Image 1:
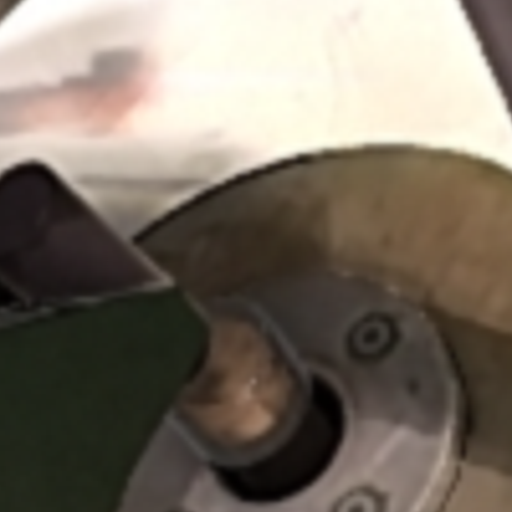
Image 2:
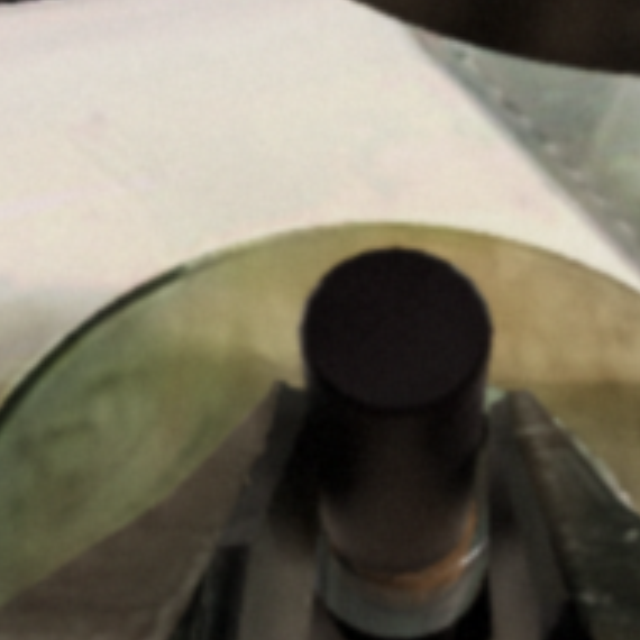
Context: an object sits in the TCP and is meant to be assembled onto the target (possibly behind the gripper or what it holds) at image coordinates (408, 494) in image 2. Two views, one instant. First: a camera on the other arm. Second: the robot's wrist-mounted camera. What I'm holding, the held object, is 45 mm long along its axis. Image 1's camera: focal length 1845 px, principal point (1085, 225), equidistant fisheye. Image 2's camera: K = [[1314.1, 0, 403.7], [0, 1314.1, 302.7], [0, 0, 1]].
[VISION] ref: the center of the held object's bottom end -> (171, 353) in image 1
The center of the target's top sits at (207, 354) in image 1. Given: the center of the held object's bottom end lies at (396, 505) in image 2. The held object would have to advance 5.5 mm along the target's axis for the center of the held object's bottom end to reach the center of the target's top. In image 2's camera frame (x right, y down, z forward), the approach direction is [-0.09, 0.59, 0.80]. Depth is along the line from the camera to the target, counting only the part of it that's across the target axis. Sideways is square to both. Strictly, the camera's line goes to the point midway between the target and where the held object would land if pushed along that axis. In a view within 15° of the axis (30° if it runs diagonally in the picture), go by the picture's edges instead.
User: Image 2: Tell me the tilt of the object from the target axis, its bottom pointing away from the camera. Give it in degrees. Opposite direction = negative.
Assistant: 7
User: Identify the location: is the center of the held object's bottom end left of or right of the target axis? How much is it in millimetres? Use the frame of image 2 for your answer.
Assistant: 1.1 mm left
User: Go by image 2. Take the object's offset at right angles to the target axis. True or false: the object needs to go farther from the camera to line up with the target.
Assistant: True
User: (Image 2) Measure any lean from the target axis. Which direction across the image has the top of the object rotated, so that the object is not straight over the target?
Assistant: Left
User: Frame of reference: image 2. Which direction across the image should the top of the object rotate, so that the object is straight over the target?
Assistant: Right
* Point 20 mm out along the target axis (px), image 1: (154, 286)
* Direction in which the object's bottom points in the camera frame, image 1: [0.18, 0.52, 0.83]
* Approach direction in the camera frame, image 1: [0.06, 0.58, 0.81]
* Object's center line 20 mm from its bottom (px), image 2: (396, 437)
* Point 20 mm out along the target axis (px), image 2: (424, 412)
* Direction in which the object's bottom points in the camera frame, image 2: [0.00, 0.50, 0.87]
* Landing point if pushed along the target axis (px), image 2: (392, 525)
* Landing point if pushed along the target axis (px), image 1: (185, 370)
